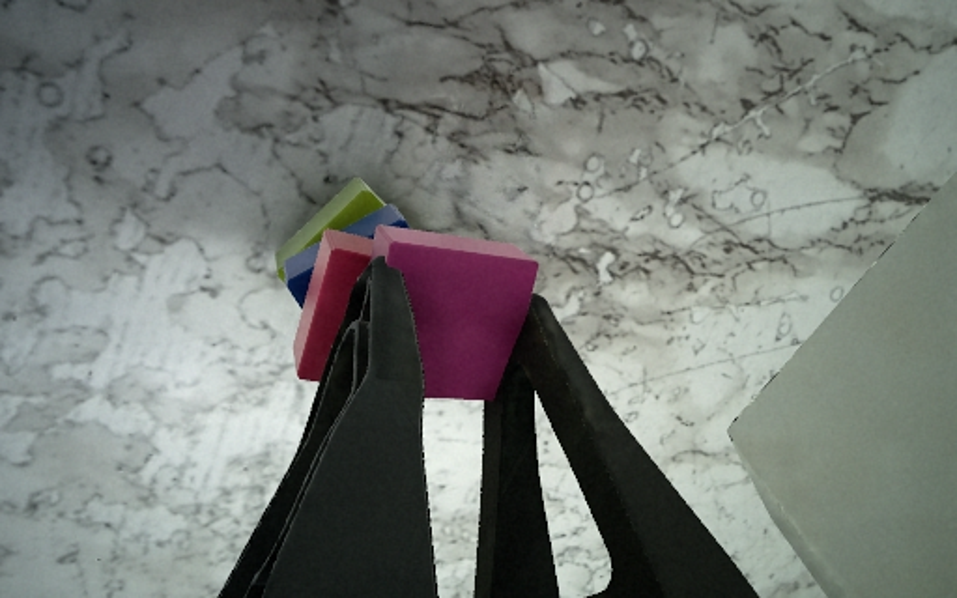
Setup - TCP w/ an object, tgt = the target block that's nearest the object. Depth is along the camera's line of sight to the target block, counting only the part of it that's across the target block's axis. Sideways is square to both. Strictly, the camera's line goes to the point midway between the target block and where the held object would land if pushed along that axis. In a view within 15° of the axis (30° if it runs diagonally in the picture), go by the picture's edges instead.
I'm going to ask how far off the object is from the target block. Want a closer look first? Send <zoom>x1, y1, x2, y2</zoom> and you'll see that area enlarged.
<zoom>250, 160, 650, 560</zoom>
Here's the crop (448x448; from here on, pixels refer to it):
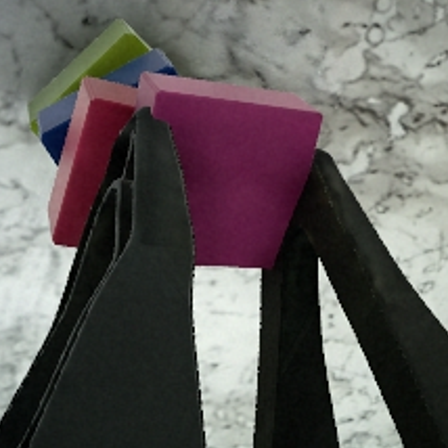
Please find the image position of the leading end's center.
(204, 159)
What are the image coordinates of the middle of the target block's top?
(151, 189)
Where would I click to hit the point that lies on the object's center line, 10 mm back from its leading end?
(219, 178)
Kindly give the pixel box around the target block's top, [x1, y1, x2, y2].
[49, 97, 250, 270]
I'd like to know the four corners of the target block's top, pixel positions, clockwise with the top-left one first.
(91, 97), (250, 133), (204, 270), (49, 246)
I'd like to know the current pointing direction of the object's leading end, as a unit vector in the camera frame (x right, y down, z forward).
[-0.32, -0.32, 0.89]
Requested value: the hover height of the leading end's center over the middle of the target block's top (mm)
1.3 mm
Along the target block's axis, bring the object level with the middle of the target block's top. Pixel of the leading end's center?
(203, 157)
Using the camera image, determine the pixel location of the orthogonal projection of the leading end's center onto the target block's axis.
(152, 192)
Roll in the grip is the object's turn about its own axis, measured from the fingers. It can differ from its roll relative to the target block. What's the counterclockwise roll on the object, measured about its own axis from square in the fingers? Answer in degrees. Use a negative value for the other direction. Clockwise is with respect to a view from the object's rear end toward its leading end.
7
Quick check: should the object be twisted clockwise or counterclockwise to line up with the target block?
clockwise
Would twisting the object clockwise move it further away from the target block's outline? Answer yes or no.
No
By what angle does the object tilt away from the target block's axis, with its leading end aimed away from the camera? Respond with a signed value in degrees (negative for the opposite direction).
2
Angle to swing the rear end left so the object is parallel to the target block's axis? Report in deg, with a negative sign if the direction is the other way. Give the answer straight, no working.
2
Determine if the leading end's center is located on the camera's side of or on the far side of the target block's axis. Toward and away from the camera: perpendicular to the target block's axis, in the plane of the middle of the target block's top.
Camera's side
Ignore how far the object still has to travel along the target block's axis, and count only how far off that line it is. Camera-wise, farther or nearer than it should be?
Nearer
